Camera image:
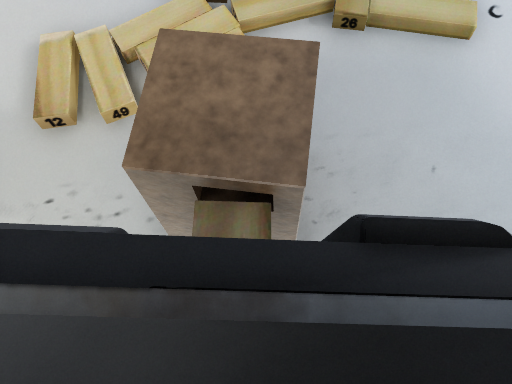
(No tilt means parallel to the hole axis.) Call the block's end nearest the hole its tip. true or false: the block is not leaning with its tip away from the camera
false

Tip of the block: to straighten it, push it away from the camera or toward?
Toward

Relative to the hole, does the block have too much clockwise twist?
Yes.

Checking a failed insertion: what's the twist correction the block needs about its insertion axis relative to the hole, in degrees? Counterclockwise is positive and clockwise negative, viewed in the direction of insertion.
4°

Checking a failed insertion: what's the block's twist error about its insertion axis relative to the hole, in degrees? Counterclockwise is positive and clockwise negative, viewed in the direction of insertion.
-4°

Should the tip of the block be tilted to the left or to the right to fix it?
The tip should be tilted to the right.

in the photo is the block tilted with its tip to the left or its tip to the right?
left

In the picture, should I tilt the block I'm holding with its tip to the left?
No
